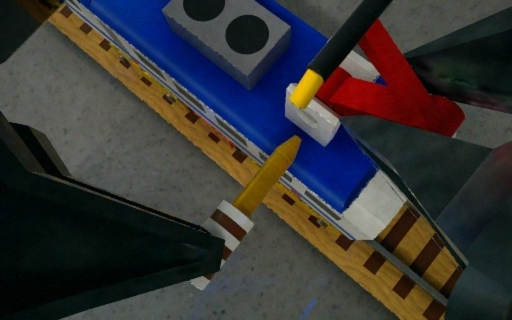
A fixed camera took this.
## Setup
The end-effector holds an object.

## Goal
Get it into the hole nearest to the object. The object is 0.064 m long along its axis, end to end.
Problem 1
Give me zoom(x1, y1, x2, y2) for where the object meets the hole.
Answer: zoom(240, 90, 350, 200)
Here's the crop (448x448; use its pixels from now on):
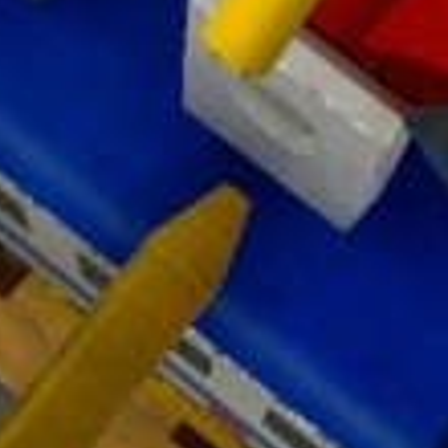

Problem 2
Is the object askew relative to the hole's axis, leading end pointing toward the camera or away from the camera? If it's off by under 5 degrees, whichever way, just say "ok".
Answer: Away

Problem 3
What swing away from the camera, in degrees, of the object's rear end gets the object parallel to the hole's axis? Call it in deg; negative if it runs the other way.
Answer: 7.4

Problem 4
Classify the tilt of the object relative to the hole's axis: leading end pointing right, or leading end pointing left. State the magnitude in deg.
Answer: Left, 1.4 degrees

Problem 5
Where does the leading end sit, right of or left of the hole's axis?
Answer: Right

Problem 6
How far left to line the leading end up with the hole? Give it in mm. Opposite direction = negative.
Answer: 2
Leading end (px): [236, 196]
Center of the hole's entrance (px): [276, 114]
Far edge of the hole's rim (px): [267, 126]
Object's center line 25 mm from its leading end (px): [70, 404]
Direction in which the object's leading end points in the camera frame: [0.62, -0.75, 0.23]
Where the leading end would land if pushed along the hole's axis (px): [293, 129]
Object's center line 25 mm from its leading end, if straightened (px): [62, 402]
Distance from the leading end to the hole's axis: 2 mm
